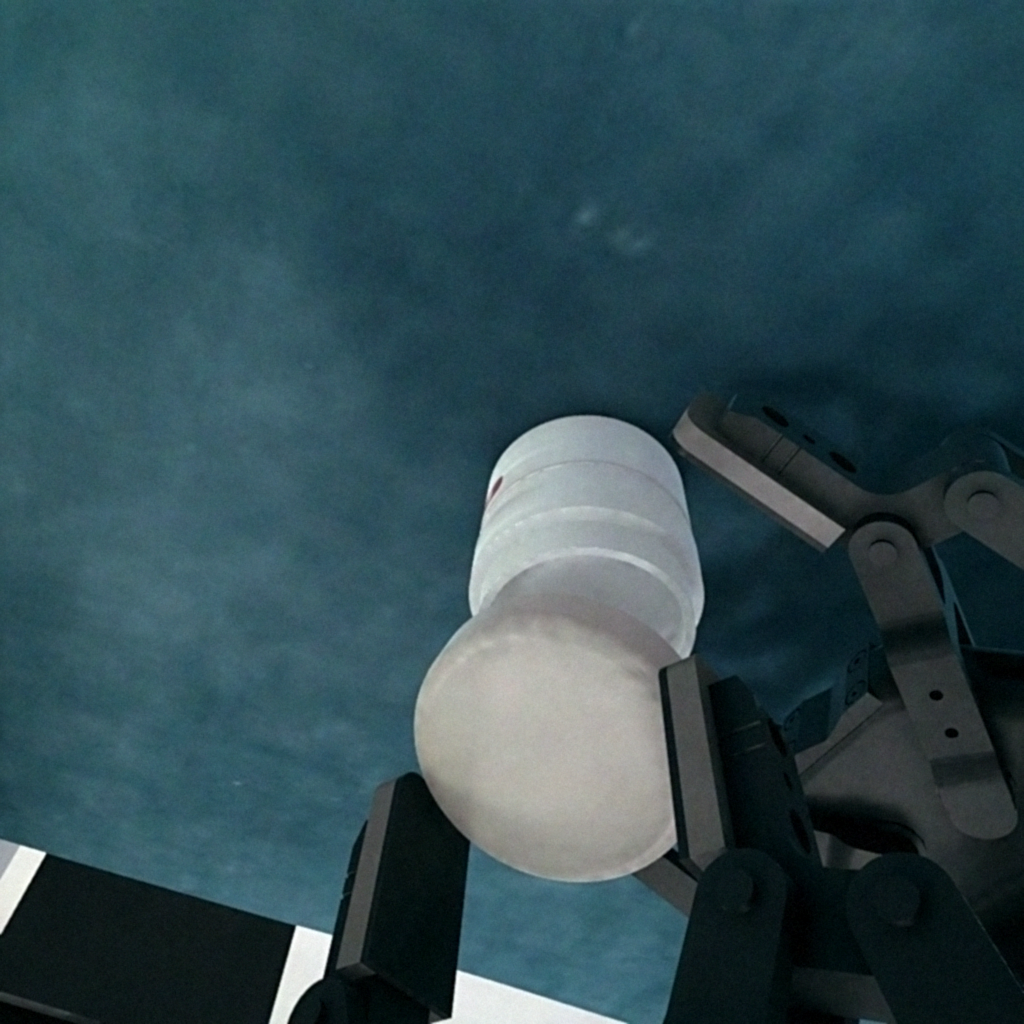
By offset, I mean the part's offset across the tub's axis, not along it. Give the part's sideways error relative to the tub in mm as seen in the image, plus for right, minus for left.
-3.8 mm

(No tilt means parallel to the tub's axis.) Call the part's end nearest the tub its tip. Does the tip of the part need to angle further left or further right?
Further left

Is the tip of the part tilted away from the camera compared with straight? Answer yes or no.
yes

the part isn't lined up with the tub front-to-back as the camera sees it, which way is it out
back, away from the camera

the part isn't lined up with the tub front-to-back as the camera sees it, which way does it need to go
forward, toward the camera
